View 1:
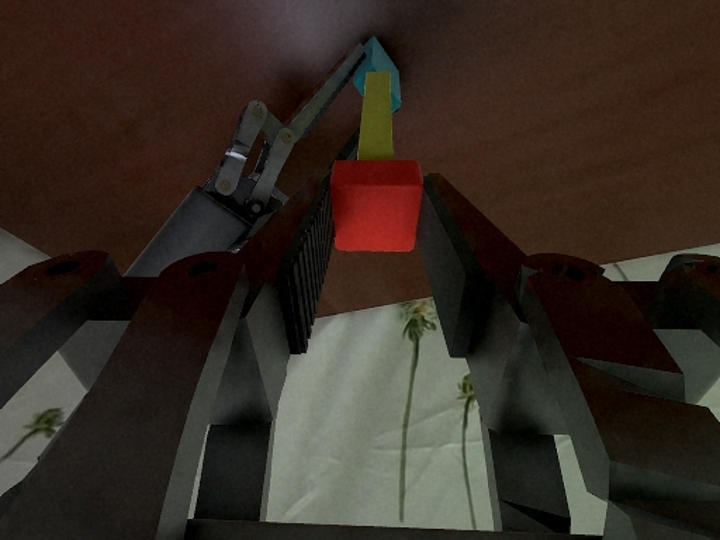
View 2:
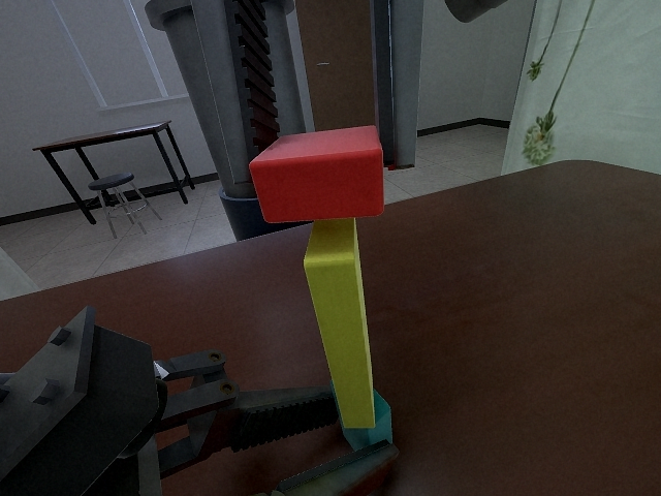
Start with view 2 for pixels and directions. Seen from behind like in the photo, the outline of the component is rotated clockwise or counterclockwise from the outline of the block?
clockwise
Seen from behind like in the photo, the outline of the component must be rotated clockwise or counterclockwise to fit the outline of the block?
counterclockwise
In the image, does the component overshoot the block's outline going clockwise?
Yes.
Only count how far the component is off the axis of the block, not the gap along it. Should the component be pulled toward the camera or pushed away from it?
pulled
